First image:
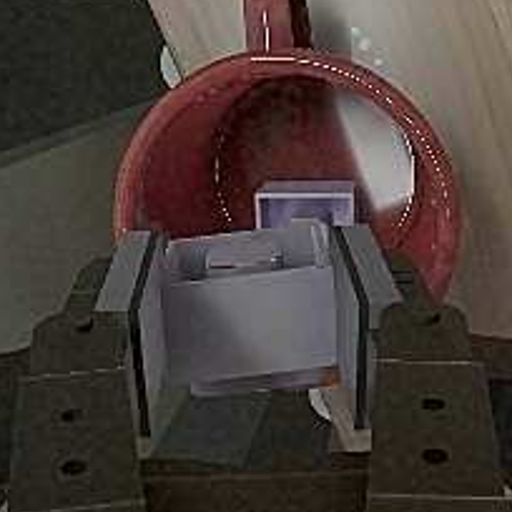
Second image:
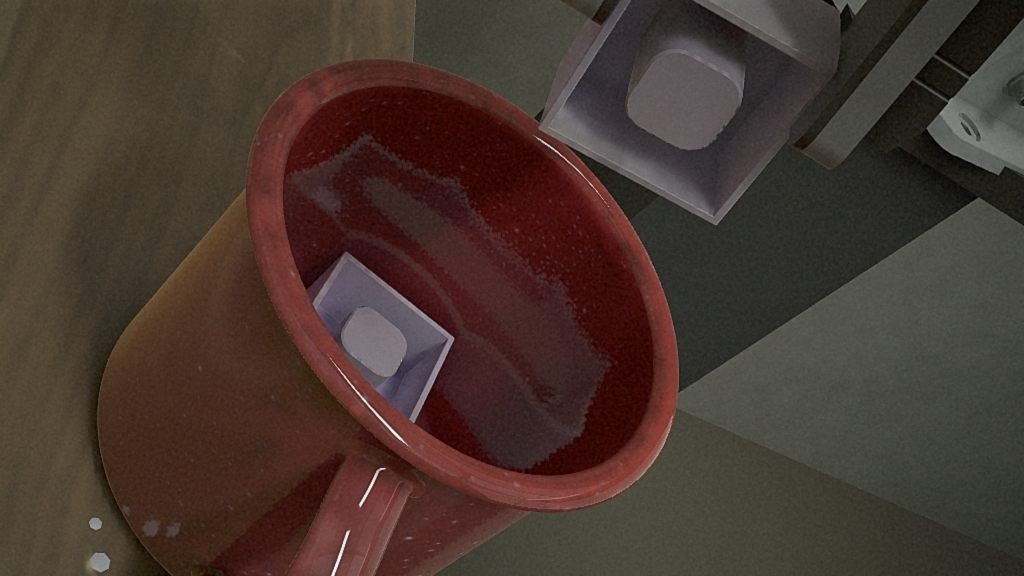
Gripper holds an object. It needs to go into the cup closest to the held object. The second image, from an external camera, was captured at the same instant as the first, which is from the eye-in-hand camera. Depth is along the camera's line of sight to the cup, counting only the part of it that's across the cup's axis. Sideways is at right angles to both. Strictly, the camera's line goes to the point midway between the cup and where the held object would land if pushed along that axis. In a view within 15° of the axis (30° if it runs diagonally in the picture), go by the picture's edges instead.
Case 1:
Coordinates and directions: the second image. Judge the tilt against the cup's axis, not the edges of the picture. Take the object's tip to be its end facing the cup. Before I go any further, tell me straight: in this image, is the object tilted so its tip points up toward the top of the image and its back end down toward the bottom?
No
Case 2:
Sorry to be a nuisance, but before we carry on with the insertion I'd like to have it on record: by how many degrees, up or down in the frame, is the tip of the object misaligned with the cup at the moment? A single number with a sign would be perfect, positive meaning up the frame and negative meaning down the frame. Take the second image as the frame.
-12°
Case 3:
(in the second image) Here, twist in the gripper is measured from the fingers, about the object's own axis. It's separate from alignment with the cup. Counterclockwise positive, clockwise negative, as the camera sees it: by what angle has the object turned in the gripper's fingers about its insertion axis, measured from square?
6°
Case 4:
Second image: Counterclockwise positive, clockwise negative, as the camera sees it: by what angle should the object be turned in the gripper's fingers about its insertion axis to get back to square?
-6°
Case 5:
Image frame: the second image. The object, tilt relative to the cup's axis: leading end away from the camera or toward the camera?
Away
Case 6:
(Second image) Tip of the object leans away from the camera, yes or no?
Yes
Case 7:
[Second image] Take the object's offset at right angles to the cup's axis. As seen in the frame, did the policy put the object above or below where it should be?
Below
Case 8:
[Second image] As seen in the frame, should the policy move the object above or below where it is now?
Above
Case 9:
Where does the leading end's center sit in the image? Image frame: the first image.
[248, 273]
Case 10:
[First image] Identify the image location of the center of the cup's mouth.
[281, 229]
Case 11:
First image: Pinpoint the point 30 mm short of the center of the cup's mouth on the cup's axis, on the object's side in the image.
[260, 262]
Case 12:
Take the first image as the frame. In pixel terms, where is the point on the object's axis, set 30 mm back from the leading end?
[250, 323]
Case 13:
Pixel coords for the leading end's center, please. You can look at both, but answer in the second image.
[635, 144]
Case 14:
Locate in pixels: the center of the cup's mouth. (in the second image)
[489, 262]
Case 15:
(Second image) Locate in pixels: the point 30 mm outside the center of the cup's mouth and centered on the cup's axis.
[598, 167]
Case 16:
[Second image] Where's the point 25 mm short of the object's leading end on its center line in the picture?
[721, 24]
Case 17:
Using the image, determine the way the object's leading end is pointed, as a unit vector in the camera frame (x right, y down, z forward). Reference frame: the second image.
[-0.44, 0.62, 0.65]
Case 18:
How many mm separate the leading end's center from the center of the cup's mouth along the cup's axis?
37.6 mm
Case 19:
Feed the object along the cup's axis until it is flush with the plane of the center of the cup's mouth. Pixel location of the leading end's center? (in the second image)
[494, 265]
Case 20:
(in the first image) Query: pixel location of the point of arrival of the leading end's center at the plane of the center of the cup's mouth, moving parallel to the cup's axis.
[277, 230]
